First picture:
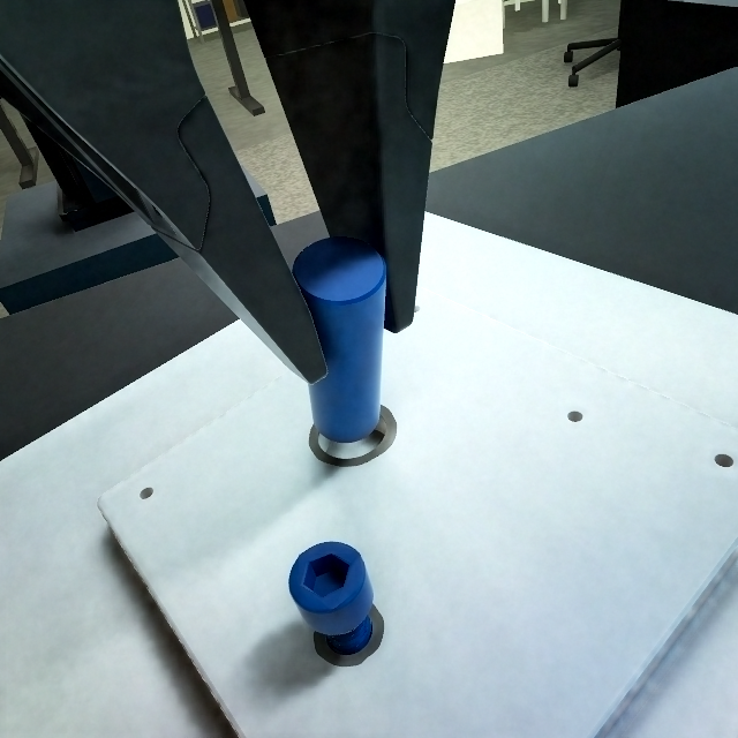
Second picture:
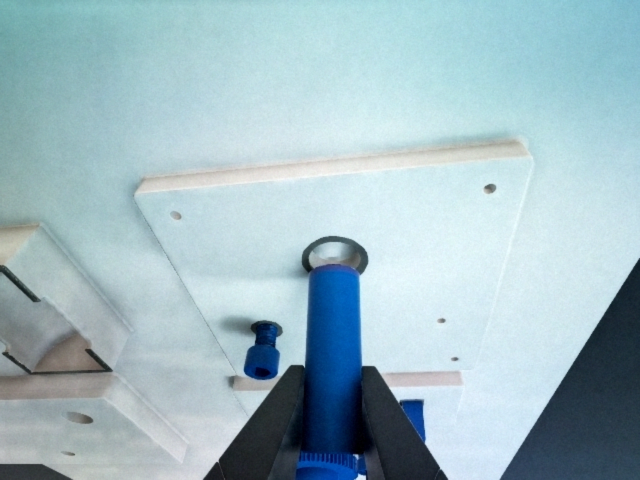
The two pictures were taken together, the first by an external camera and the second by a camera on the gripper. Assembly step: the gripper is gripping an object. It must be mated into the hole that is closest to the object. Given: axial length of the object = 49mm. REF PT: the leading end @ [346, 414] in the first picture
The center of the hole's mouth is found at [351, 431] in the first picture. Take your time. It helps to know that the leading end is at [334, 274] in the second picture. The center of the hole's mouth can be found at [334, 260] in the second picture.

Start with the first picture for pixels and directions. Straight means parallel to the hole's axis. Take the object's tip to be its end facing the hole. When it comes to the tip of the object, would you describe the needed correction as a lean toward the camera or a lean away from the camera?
Toward
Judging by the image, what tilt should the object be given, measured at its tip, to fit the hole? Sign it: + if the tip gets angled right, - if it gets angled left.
7°
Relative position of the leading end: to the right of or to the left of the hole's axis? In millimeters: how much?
0 mm
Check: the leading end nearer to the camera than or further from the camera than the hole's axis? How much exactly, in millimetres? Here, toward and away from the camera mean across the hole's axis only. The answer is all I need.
0 mm
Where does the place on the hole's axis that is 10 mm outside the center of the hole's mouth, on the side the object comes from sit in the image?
[343, 402]
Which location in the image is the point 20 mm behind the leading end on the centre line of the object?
[343, 366]
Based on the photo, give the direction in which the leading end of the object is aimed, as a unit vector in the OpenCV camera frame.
[-0.01, 0.56, 0.83]
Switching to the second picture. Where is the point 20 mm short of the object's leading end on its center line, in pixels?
[333, 337]
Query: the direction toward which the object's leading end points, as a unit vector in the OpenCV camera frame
[0.03, -0.88, 0.48]
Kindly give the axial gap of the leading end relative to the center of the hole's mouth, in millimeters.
6 mm
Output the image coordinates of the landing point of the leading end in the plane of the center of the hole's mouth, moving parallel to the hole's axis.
[334, 260]
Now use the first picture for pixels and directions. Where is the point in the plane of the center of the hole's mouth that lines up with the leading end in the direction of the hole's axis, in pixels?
[351, 431]
